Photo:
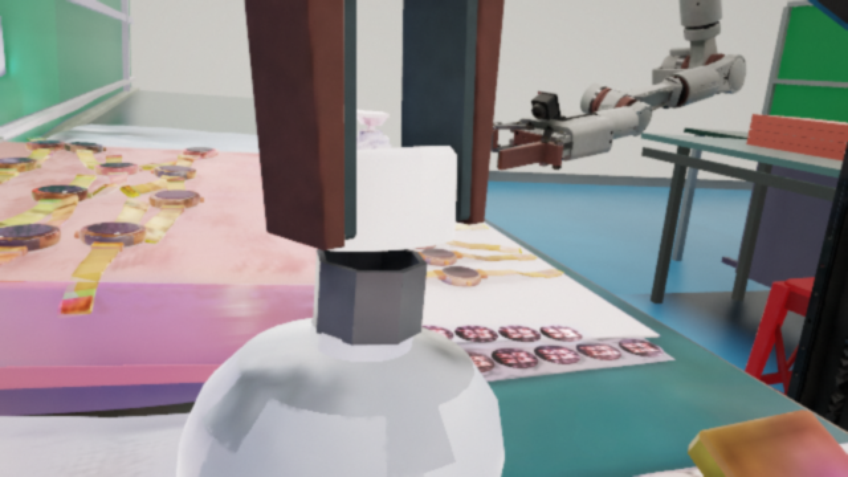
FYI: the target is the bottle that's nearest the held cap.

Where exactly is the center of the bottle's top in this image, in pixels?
x=371, y=256

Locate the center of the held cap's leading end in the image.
x=387, y=241

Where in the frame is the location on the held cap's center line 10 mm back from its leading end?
x=384, y=193

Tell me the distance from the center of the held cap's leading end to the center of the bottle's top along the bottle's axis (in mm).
3.5

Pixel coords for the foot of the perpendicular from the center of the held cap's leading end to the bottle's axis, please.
x=372, y=240

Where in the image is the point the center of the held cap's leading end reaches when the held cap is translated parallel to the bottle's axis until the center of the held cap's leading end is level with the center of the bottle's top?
x=386, y=258

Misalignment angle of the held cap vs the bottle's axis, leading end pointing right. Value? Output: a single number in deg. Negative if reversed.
7.8

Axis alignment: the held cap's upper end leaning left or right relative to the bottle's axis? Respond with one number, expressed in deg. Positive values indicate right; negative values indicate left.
-7.8

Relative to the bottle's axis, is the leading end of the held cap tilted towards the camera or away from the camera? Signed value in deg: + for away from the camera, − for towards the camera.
-7.9

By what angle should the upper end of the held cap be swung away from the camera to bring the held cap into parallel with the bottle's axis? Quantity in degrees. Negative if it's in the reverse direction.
-7.9
